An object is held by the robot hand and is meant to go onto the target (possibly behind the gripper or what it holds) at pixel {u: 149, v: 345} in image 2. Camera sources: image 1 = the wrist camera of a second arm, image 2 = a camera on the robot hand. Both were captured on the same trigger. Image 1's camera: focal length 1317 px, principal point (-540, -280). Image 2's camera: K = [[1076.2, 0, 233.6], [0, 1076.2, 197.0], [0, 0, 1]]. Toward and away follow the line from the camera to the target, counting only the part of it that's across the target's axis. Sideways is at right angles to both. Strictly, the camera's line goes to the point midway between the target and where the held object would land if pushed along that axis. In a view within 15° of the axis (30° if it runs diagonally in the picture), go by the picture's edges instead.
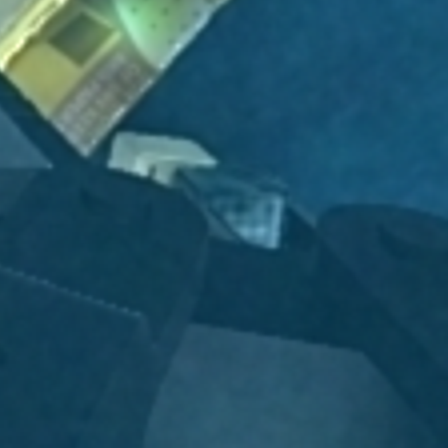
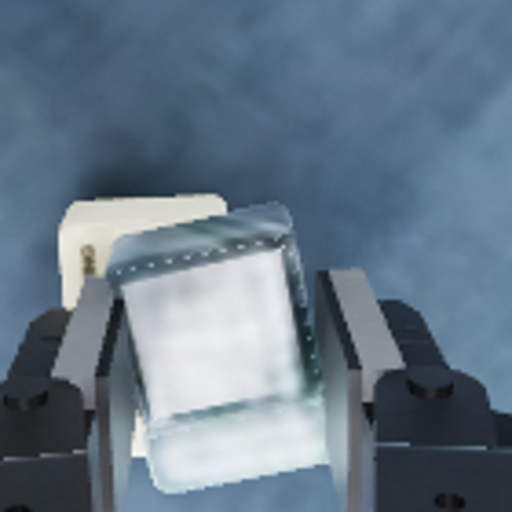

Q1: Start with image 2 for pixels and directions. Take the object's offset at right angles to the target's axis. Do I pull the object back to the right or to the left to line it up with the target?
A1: left

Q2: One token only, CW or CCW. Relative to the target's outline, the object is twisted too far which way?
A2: CCW

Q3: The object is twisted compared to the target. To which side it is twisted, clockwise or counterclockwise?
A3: Counterclockwise

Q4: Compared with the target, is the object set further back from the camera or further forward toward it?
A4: Further forward

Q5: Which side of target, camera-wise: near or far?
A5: Near.

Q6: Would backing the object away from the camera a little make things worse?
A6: No
